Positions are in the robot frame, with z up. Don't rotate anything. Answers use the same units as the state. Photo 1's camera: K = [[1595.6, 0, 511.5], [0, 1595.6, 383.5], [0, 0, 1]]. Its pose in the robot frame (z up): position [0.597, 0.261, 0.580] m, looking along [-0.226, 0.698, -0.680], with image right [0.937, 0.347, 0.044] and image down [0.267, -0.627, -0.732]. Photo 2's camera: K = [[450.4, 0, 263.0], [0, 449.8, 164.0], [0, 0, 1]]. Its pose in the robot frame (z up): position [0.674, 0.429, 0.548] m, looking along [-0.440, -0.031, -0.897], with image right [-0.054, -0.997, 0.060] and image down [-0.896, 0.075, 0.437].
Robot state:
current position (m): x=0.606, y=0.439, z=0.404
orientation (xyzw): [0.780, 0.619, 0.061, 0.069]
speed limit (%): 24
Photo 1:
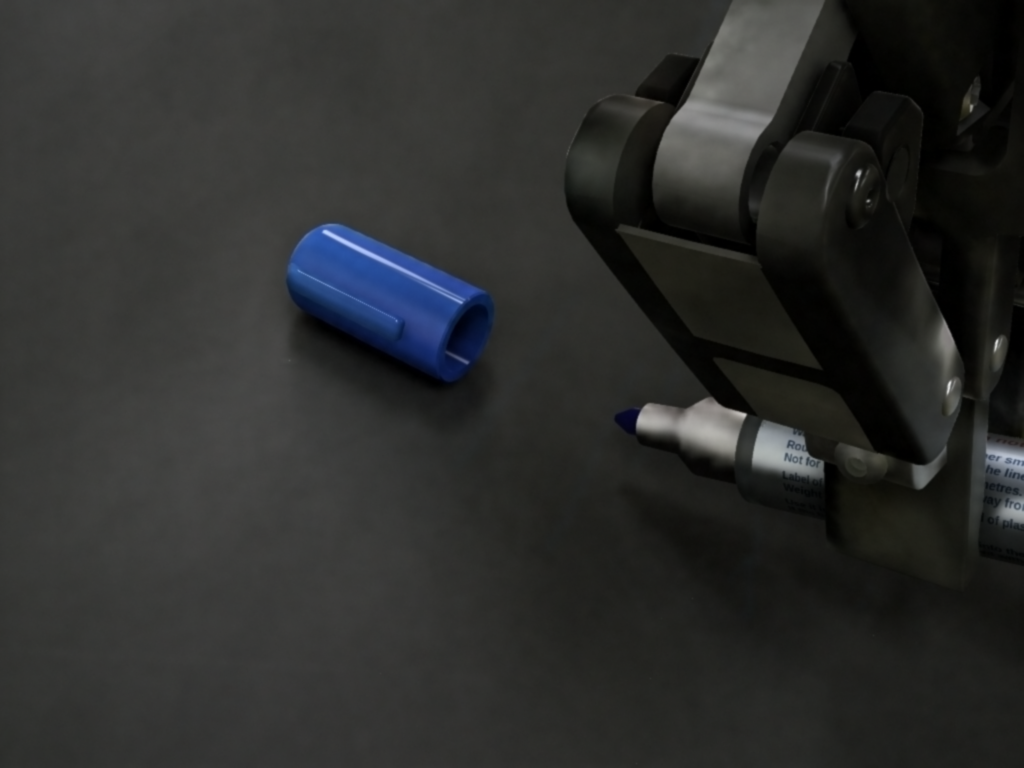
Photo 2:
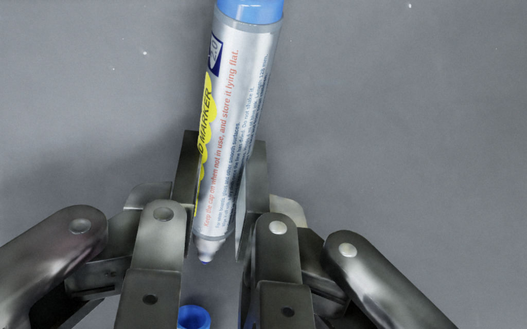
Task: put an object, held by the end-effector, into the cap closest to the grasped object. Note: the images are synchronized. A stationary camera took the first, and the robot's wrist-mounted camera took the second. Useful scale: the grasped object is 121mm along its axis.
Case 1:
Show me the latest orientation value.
[0.780, 0.619, 0.061, 0.069]

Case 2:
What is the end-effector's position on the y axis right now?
0.439

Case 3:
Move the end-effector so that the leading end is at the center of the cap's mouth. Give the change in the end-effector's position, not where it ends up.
x=-0.031, y=0.009, z=0.000
